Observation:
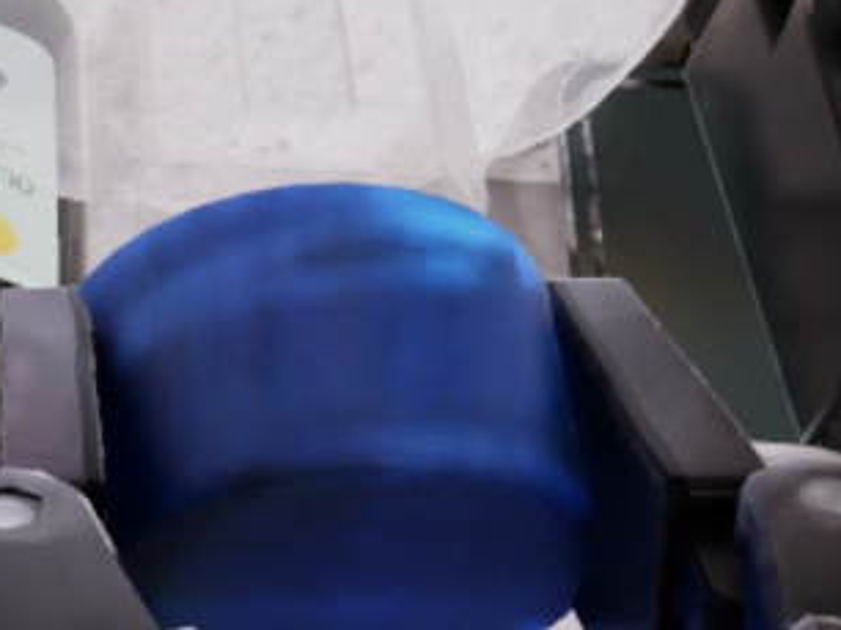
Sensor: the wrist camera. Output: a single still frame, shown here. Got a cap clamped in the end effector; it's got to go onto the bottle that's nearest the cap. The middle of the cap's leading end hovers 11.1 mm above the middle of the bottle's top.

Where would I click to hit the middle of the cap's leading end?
[298, 325]
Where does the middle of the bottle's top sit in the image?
[286, 245]
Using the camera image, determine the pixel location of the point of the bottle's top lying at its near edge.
[270, 107]
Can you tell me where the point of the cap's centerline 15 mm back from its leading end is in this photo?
[316, 475]
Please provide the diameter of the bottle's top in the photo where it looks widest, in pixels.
398 px
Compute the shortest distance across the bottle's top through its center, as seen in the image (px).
250 px
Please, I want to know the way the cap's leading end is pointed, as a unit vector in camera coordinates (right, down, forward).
[-0.03, -0.84, 0.54]
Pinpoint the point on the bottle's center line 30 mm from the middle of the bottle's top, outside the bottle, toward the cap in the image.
[320, 525]
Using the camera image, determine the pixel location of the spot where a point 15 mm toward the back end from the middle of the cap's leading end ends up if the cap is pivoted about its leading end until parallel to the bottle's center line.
[316, 470]
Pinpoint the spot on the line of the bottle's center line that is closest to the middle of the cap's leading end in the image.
[298, 342]
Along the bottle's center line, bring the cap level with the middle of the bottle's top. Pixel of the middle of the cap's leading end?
[286, 227]
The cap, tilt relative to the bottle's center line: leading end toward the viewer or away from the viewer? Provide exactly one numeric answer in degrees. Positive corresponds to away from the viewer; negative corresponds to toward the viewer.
-3
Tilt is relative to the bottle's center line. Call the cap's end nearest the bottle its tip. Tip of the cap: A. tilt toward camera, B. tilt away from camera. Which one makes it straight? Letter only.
B
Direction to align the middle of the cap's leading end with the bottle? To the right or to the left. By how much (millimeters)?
0 mm
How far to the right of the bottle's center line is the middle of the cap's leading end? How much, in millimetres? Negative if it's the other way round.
0
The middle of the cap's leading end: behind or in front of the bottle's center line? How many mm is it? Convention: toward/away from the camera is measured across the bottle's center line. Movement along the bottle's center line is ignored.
in front, 2 mm
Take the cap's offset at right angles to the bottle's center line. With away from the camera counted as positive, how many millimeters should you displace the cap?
2 mm
